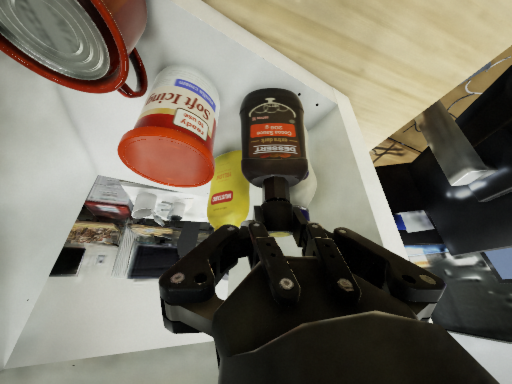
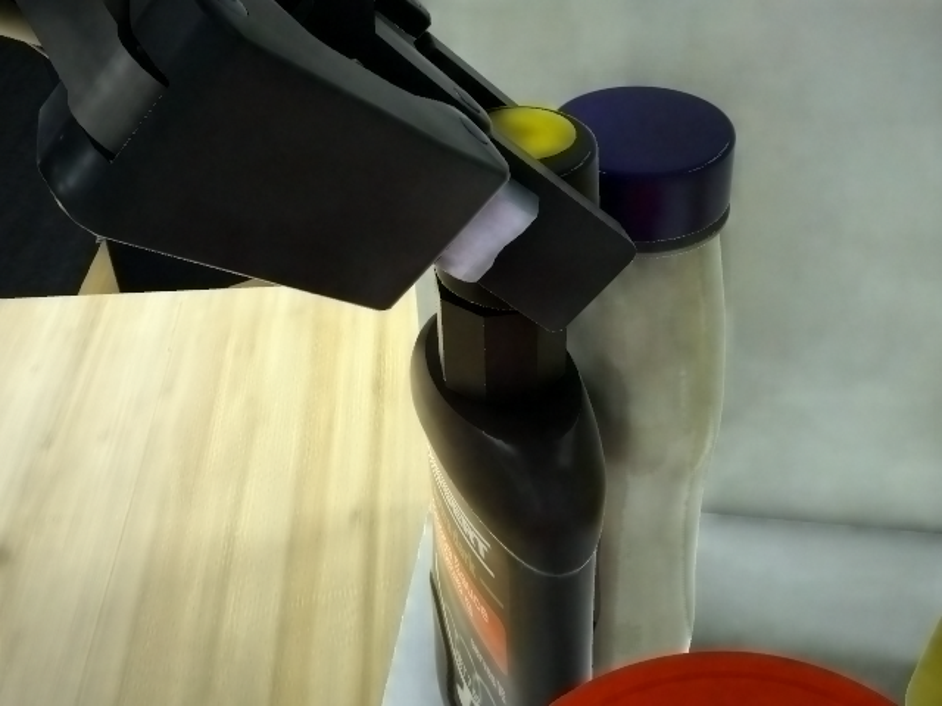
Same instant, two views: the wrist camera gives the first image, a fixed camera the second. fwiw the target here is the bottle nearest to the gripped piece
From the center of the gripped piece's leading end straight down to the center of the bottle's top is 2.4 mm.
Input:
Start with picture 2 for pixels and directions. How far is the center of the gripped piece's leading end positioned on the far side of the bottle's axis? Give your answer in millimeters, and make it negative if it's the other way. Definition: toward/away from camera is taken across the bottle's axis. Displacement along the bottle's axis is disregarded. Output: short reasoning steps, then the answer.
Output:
Picture 2: leading end at [517, 261], bottle at [499, 276]
Picture 1: leading end at [276, 207], bottle at [276, 203]
Let g be the gap along the axis, d the offset away from picture 2's camera, and s the offset to the right in picture 2
s ≈ 3.4 mm
In picture 2 it looks 2.8 mm out along the axis: 0.81 g + 0.59 d - 0.01 s = 2.8
In picture 1 it looks -0.4 mm across the axis (right is positive): 0.89 d - 0.46 s = -0.4
Solving: g = 2.5 mm, d = 1.3 mm
Answer: 1.3
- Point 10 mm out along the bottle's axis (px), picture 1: [276, 213]
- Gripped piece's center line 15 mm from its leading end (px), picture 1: [276, 222]
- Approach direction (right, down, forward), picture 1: [0.00, -0.89, 0.46]
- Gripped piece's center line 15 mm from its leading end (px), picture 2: [517, 194]
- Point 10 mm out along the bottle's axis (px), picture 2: [499, 232]
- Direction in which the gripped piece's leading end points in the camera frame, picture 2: [0.02, 0.77, 0.63]
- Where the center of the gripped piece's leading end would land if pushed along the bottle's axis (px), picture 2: [517, 271]
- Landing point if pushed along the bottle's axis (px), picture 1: [275, 204]

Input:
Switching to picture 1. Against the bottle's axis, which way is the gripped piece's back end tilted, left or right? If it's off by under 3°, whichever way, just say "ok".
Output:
ok

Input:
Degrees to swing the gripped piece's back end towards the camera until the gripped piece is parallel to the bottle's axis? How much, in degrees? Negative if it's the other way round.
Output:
1
